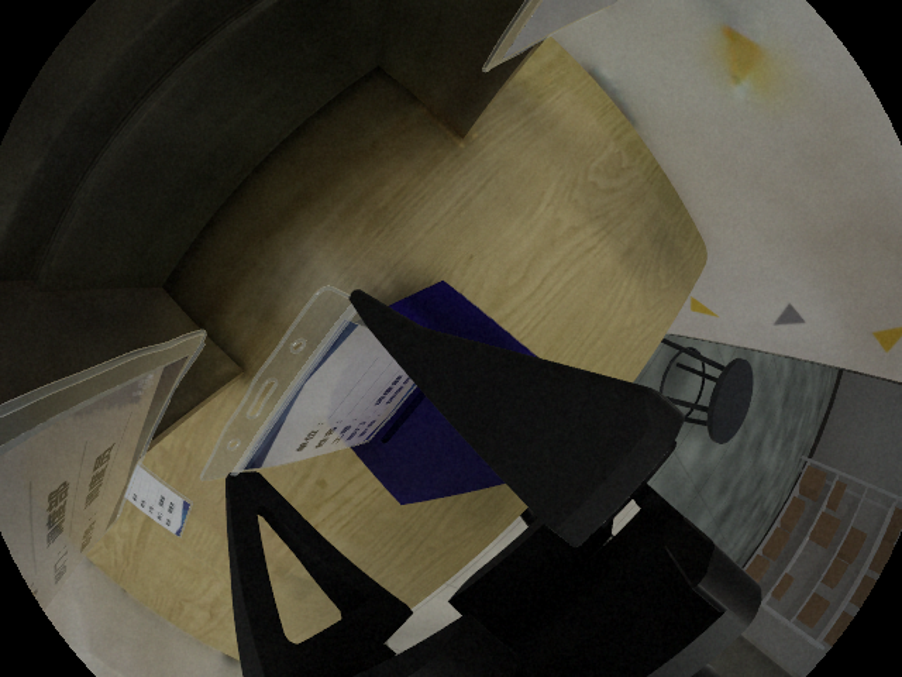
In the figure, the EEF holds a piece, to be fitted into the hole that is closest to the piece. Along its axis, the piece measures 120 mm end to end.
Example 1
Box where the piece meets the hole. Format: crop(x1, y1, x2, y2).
crop(160, 180, 540, 560)
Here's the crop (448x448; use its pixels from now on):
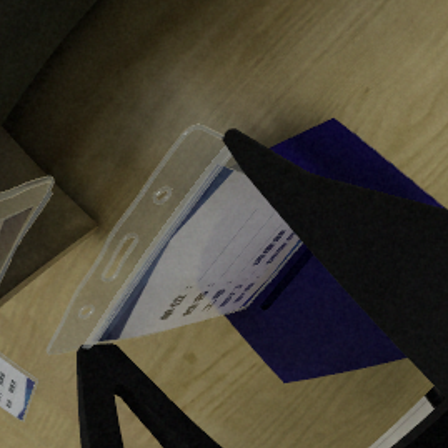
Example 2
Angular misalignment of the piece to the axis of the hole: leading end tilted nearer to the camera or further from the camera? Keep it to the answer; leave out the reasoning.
Further
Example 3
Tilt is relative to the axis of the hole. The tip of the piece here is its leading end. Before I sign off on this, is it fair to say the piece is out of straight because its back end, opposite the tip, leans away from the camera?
No
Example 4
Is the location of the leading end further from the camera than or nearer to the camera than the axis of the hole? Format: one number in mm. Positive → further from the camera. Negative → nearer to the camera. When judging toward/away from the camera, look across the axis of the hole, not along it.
4.3
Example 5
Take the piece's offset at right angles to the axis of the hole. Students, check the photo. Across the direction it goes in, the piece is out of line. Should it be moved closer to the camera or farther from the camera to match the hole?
Closer
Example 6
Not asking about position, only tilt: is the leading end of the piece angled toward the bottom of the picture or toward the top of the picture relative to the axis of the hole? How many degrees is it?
Down, 1°
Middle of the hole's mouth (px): [306, 256]
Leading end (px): [291, 255]
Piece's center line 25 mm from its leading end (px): [270, 256]
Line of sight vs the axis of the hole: 26°
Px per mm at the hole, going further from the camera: 1.8
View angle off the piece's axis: 21°
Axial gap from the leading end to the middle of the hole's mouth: 7.1 mm
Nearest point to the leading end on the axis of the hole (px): [300, 256]
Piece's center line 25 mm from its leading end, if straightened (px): [264, 257]
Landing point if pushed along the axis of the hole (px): [298, 254]
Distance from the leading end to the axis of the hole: 4.5 mm
